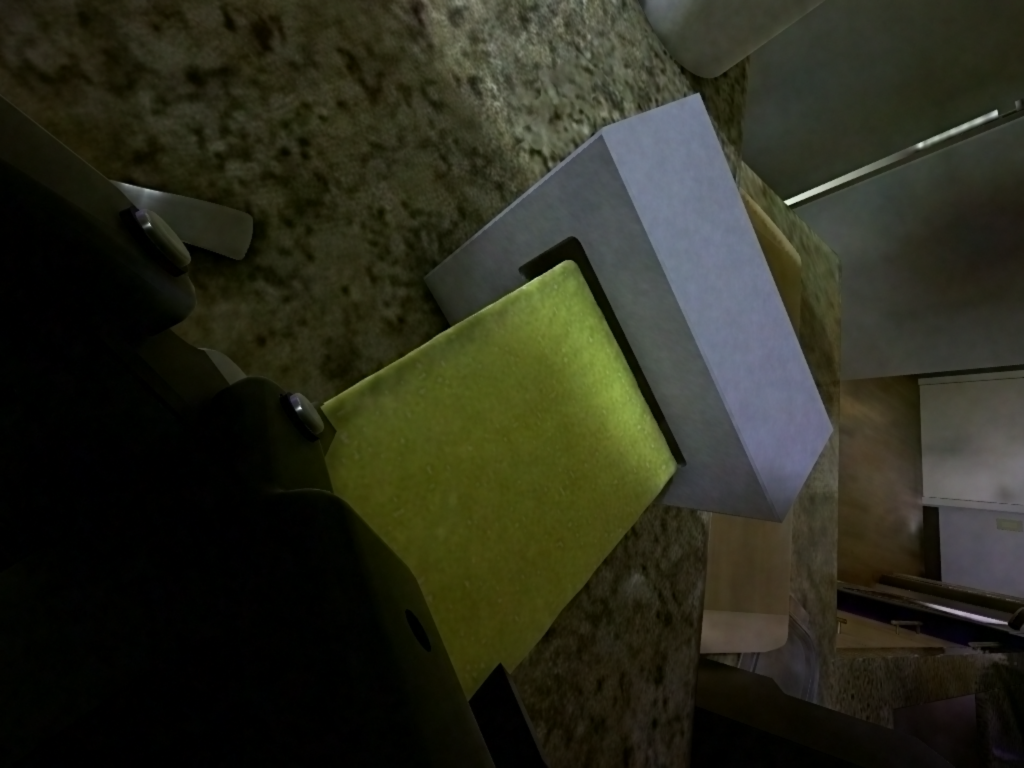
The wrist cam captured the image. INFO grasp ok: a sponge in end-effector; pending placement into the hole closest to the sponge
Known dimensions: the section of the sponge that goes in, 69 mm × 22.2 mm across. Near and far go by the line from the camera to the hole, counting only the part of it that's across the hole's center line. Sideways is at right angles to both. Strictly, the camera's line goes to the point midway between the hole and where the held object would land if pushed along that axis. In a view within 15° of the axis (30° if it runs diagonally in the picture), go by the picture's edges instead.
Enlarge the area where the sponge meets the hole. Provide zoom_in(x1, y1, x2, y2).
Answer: zoom_in(280, 100, 770, 590)
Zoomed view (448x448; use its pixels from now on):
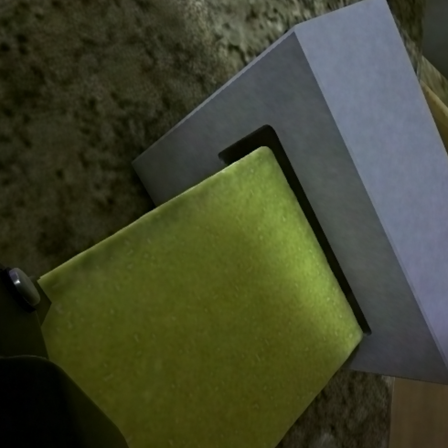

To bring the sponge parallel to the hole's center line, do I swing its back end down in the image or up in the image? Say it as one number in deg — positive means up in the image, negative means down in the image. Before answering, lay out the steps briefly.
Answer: Leading end at [297, 248]
50 mm back along its center line: [187, 343]
If it were straight, that would be at [187, 342]
The difference has a component of 0.7 px down in the image
At about 3.83 px/mm, that's 0.7 / 3.83 = 0.2 mm
Its back end leans asin(0.2 / 50) = 0° that way
Answer: 0

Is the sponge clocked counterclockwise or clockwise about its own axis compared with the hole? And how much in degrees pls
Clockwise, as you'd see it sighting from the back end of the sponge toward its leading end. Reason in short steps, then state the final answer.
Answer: Across its leading end, its midline runs from [248, 154] to [342, 332]
Matched to the hole, that would run from [249, 154] to [340, 332]
So it's rolled about 1° counterclockwise
Answer: 1° counterclockwise
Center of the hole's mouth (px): [293, 242]
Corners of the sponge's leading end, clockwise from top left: [228, 165], [270, 141], [369, 333], [318, 331]
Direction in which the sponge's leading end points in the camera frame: [0.69, -0.52, 0.51]
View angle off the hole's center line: 49°
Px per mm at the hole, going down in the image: 3.1
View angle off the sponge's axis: 49°
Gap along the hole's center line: 0.3 mm
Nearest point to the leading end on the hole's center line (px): [293, 243]
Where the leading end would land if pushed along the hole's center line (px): [298, 247]
